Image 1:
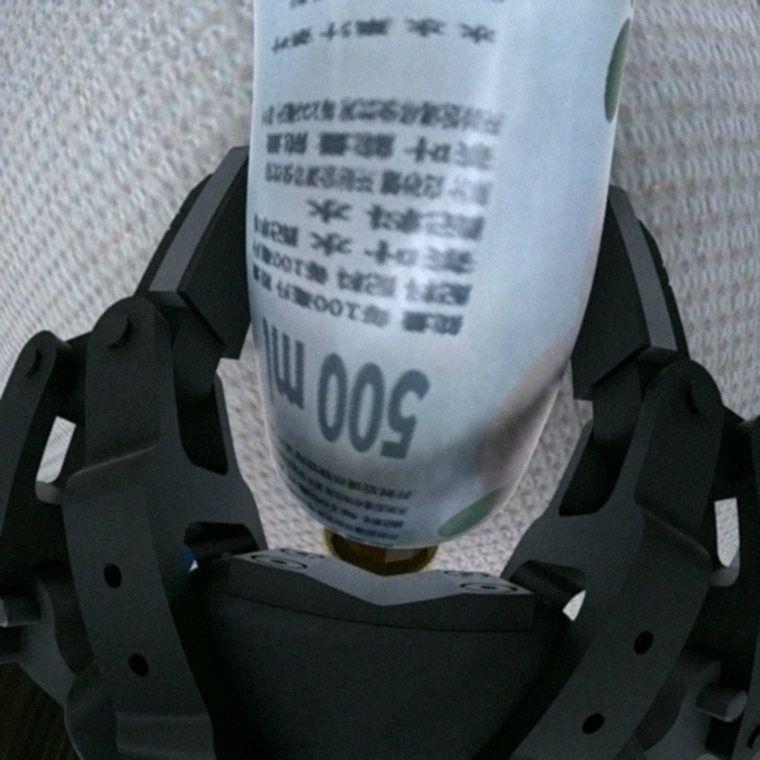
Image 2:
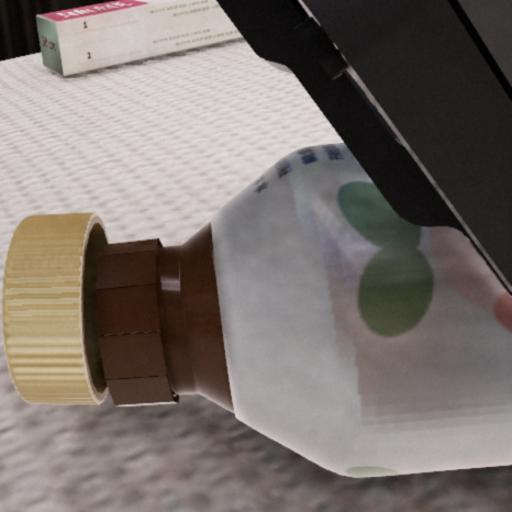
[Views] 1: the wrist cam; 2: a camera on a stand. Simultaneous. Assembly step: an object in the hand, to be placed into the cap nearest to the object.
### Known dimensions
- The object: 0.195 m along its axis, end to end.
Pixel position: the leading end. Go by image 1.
(387, 516)
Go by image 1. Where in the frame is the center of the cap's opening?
(382, 529)
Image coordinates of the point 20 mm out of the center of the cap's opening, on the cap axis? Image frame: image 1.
(389, 492)
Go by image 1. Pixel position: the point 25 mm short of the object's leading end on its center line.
(394, 470)
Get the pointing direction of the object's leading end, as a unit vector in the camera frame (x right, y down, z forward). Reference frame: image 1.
[-0.05, 0.78, 0.62]
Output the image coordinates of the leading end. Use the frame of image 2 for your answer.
(113, 324)
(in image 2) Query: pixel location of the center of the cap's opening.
(100, 306)
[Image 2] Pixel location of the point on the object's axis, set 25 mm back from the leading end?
(238, 313)
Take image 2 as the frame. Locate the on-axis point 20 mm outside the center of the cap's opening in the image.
(200, 304)
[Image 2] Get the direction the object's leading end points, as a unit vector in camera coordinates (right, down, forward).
[-0.97, 0.13, 0.20]
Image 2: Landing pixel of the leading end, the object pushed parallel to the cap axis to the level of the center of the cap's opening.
(102, 324)
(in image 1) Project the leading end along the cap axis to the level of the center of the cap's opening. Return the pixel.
(386, 520)
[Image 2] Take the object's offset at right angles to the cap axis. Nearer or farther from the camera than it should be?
farther
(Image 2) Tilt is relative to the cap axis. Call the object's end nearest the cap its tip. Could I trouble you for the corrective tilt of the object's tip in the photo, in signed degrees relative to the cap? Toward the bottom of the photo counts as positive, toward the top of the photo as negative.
-4°
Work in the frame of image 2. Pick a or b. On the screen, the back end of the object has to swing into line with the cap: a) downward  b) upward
a
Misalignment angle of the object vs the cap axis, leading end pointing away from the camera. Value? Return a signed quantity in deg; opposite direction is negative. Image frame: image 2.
1
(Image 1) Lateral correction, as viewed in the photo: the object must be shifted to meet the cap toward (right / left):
Left
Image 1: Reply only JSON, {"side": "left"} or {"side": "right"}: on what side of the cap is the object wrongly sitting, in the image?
{"side": "right"}
